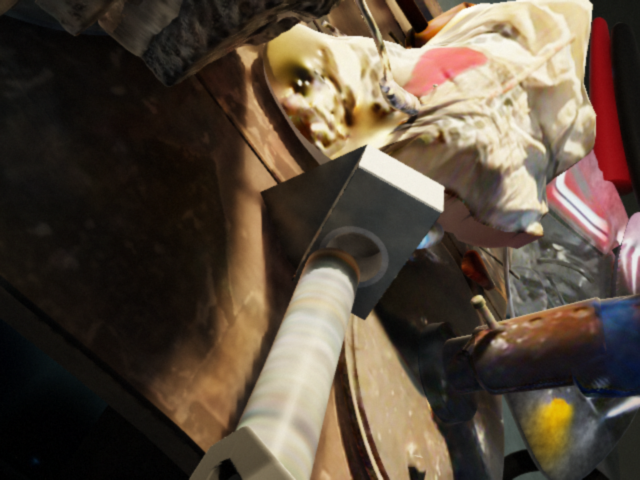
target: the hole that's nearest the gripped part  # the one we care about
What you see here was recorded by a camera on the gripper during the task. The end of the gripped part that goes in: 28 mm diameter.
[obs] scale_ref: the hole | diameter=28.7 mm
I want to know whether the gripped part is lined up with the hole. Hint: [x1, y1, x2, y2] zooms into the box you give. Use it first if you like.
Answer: [240, 150, 490, 400]
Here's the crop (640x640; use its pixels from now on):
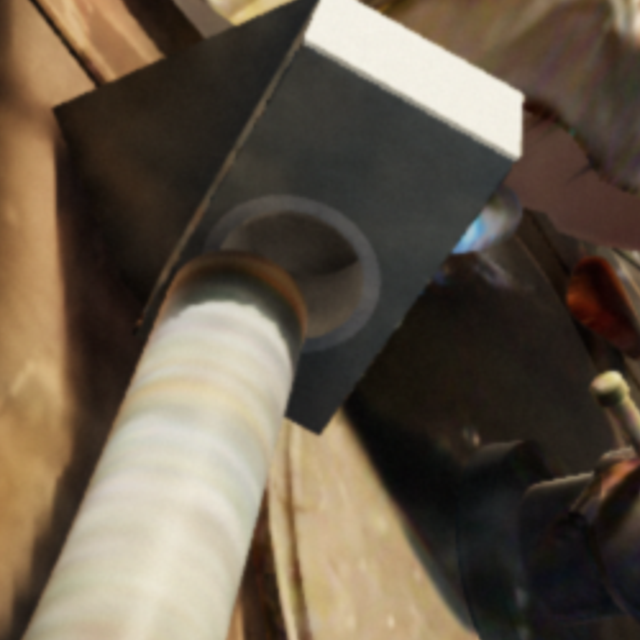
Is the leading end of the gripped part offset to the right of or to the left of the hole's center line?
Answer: Left
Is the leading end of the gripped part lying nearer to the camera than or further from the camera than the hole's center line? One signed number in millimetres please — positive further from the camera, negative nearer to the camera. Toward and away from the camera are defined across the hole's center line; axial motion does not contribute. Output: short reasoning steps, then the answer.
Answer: Leading end at (237, 309), hole at (289, 276)
Gap along the axis ≈ 1.3 mm
Pushed straight in, it lands at (239, 305)
Its miss has a component of 44.3 px further from the camera
Scale that way ≈ 4.29 px/mm
Offset = 44.3 / 4.29 = 10.3 mm
=> 10.3
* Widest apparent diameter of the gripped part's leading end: 143 px
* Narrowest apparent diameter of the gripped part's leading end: 118 px
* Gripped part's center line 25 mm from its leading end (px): (213, 381)
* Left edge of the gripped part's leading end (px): (170, 286)
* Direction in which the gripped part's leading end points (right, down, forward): [0.20, -0.48, 0.86]
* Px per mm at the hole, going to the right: 5.2
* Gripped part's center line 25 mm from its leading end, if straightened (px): (211, 381)
